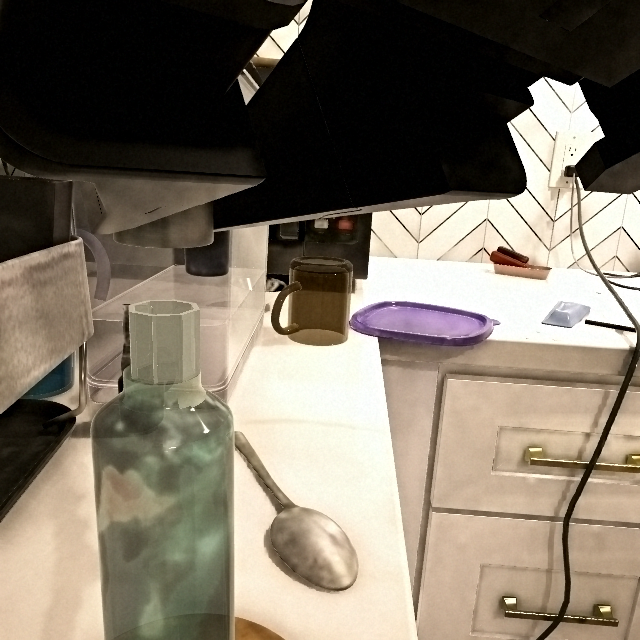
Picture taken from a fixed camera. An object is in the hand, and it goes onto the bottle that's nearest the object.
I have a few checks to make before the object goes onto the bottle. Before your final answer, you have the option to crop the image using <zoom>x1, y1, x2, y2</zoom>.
<zoom>90, 200, 250, 360</zoom>
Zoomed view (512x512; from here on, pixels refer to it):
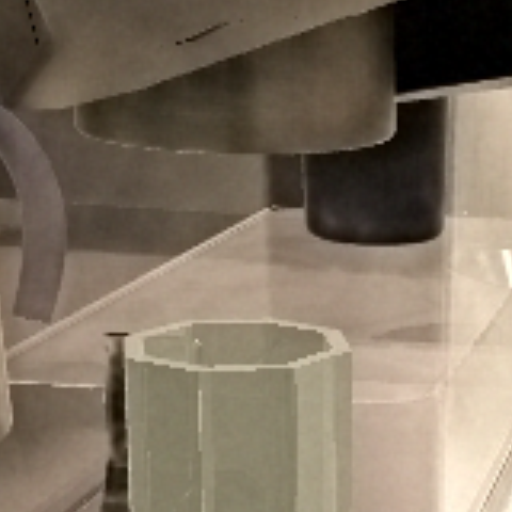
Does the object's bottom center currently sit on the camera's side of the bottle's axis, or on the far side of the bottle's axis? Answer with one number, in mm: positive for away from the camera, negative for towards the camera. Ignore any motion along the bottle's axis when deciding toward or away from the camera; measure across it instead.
-3.0
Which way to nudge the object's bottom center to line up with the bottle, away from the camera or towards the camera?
Away
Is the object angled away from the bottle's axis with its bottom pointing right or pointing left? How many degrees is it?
0 degrees
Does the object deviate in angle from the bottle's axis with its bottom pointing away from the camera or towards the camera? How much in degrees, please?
1 degree away
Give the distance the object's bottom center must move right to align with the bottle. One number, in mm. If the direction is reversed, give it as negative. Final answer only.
-0.4
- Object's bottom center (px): (238, 131)
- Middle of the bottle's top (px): (237, 343)
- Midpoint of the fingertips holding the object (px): (167, 59)
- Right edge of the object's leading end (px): (394, 134)
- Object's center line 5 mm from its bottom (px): (237, 63)
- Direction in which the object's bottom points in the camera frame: [-0.06, 0.96, 0.28]
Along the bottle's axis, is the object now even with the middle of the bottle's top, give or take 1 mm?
No
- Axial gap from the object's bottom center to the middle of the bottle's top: 17.1 mm
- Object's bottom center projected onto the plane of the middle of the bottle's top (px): (243, 352)
